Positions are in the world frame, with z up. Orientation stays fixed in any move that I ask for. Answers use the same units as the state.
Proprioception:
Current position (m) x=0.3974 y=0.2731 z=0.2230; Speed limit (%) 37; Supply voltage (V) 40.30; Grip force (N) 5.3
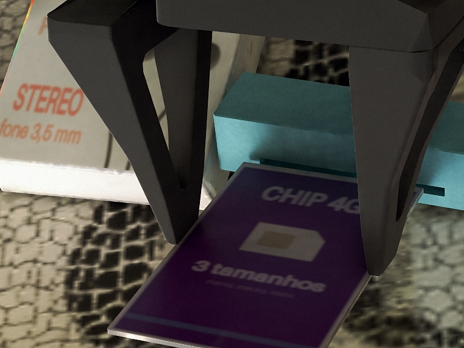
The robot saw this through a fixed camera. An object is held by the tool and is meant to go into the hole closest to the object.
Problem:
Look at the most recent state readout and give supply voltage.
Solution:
40.30 V
